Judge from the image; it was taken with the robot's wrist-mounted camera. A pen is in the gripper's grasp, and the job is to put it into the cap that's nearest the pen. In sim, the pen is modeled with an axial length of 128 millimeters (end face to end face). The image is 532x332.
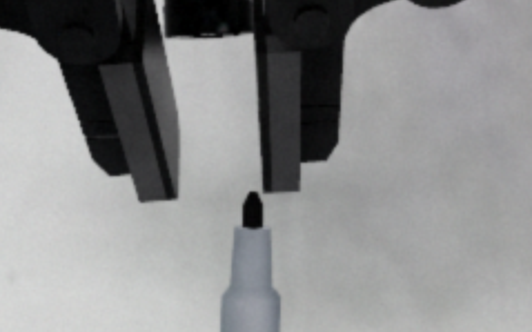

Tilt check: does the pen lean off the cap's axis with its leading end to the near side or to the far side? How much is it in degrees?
1 degree to the far side
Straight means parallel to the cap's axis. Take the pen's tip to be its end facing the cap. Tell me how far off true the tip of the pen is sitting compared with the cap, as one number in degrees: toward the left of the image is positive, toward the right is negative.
-5°
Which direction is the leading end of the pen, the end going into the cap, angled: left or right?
right
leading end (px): (253, 191)
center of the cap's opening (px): (209, 36)
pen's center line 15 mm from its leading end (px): (251, 271)
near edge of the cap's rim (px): (209, 34)
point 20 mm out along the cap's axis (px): (217, 145)
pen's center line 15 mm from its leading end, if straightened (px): (258, 271)
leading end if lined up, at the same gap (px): (221, 193)
